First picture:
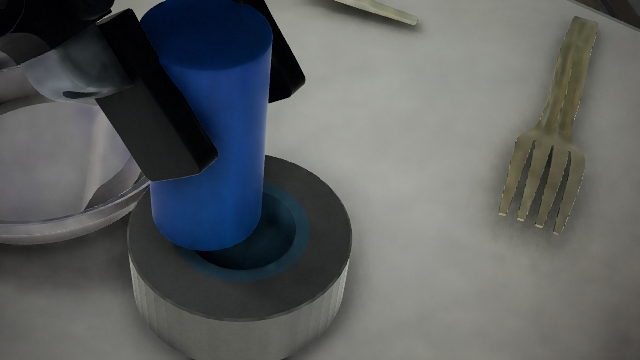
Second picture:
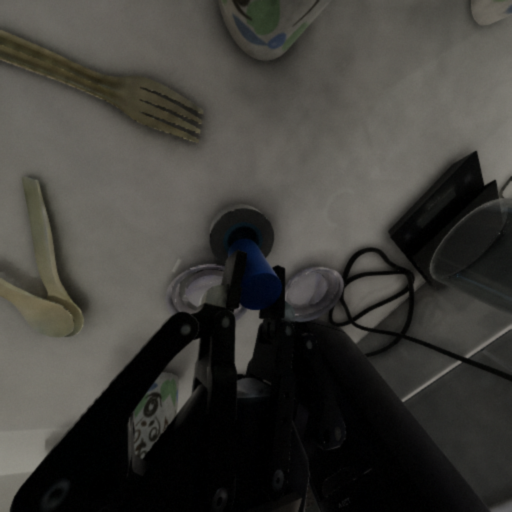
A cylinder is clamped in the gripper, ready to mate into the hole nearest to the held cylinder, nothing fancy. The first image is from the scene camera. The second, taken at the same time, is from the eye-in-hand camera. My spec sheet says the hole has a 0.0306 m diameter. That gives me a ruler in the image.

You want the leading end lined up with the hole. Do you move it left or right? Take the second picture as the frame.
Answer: right
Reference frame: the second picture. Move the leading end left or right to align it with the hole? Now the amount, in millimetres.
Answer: right, 4.0 mm
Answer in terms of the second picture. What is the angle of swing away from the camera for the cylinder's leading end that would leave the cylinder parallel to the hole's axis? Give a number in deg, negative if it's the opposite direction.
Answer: -1
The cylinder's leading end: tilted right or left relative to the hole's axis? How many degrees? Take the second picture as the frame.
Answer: left, 1 deg
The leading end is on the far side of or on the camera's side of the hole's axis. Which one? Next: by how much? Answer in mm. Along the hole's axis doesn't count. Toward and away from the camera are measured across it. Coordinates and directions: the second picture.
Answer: far side, 9.0 mm
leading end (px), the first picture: (207, 209)
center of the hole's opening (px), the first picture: (241, 227)
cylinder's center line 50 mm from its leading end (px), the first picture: (207, 64)
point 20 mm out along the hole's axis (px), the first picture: (242, 176)
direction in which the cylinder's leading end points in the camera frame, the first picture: [-0.11, 0.70, 0.71]
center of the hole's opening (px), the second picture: (243, 241)
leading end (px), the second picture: (243, 253)
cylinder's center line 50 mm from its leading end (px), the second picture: (256, 283)
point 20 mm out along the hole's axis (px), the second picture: (247, 250)
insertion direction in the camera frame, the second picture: [-0.24, -0.45, 0.86]
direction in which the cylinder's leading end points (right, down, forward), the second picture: [-0.25, -0.43, 0.87]
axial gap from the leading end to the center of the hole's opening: 4.4 mm
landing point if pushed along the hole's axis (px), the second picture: (242, 251)
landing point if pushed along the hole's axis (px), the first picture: (207, 220)
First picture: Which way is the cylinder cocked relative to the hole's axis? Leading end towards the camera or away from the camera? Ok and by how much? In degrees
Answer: away, 1 deg
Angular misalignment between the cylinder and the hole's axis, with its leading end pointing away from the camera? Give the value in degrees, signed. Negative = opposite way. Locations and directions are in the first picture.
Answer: 1
